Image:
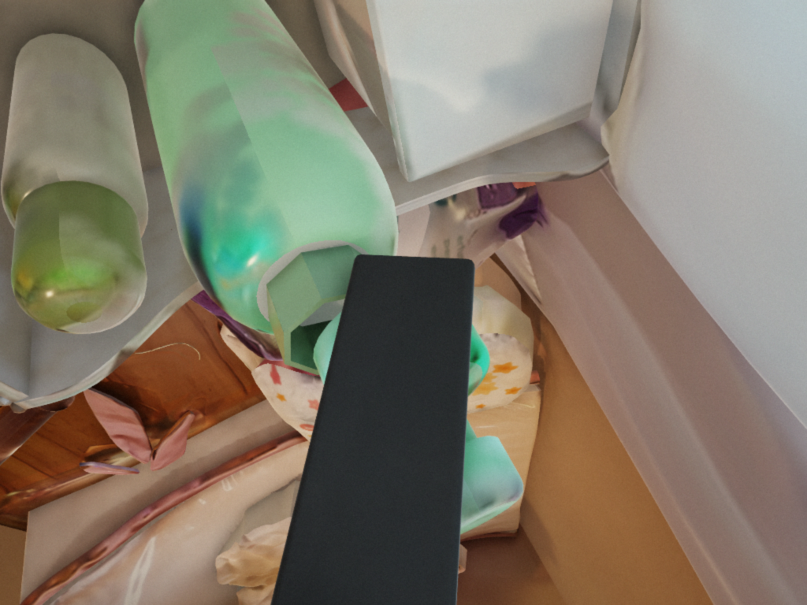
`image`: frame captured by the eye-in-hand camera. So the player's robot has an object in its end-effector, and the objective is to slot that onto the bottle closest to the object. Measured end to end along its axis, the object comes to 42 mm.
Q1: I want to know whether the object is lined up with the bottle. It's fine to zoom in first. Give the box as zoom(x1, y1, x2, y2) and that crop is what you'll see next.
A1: zoom(160, 120, 580, 540)
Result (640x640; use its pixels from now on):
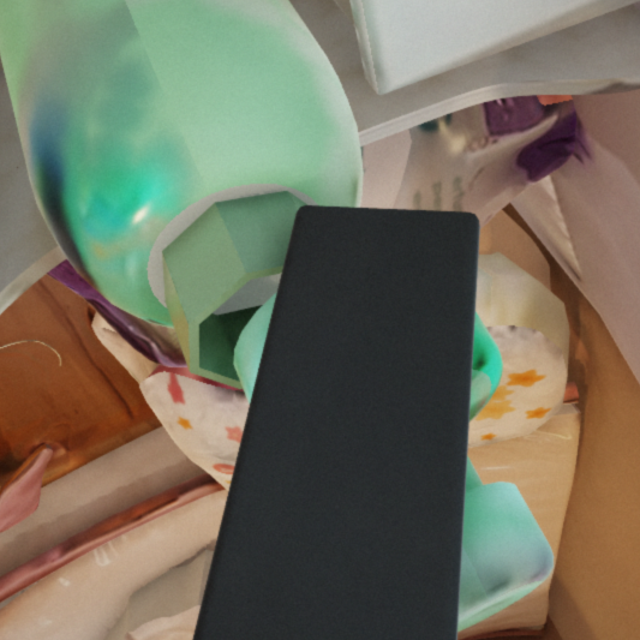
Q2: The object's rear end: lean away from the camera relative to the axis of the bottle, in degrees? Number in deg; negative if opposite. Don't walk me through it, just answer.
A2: 5
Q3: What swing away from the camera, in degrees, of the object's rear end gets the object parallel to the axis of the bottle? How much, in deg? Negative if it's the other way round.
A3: -5
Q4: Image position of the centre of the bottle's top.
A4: [279, 328]
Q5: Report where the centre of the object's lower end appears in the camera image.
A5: [344, 322]
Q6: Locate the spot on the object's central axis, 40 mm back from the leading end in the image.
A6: [480, 592]
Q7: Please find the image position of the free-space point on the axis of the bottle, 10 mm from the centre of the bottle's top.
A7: [304, 382]
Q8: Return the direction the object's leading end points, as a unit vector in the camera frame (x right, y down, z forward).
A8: [-0.41, -0.75, 0.51]
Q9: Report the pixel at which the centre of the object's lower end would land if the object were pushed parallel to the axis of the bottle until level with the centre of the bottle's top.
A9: [334, 303]
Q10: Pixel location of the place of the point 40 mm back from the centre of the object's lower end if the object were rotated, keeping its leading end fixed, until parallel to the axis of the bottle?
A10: [482, 585]
